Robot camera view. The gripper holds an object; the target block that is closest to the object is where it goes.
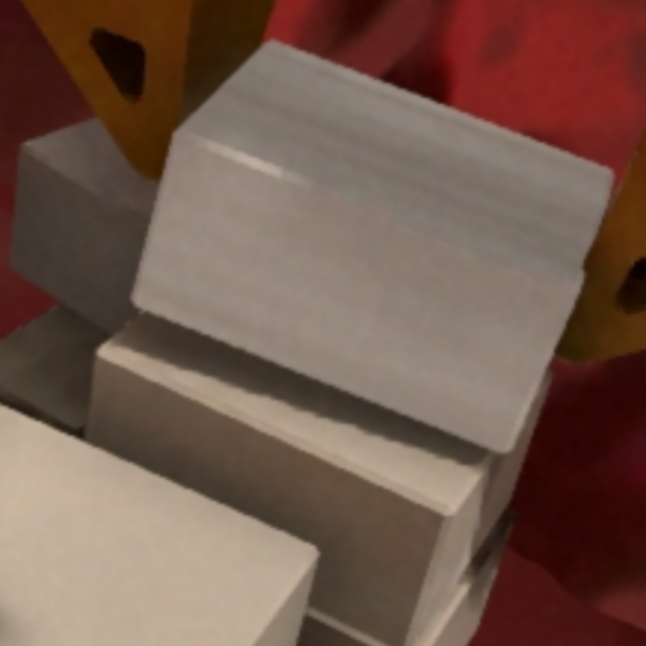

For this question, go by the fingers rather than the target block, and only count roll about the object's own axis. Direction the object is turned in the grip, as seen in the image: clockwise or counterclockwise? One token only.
counterclockwise

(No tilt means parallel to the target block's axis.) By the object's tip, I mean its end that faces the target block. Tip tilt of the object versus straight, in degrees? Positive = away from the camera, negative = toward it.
-3°

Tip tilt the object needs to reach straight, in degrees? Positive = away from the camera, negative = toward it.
+3°

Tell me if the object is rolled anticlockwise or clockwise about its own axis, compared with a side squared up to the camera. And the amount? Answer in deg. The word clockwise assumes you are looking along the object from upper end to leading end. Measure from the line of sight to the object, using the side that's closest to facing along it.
5 degrees clockwise

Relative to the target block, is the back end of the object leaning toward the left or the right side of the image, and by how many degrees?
Toward the right side, 5 degrees

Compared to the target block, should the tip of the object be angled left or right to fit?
Right.

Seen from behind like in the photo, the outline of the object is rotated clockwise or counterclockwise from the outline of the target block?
counterclockwise

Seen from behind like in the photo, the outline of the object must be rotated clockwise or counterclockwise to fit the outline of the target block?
clockwise

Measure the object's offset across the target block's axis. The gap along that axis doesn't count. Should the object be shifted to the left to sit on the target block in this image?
Yes

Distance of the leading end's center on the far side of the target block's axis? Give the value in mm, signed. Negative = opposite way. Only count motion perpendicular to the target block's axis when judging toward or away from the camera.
4

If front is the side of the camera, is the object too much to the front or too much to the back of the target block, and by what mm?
Too much to the back, 4 mm.
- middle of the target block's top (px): (333, 357)
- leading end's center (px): (353, 315)
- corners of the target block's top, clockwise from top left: (89, 347), (234, 228), (559, 366), (454, 515)
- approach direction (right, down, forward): [-0.18, 0.79, 0.59]
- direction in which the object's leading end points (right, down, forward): [-0.27, 0.80, 0.54]
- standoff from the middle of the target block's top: 2 mm
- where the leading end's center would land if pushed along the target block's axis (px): (347, 337)
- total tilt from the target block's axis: 6 degrees
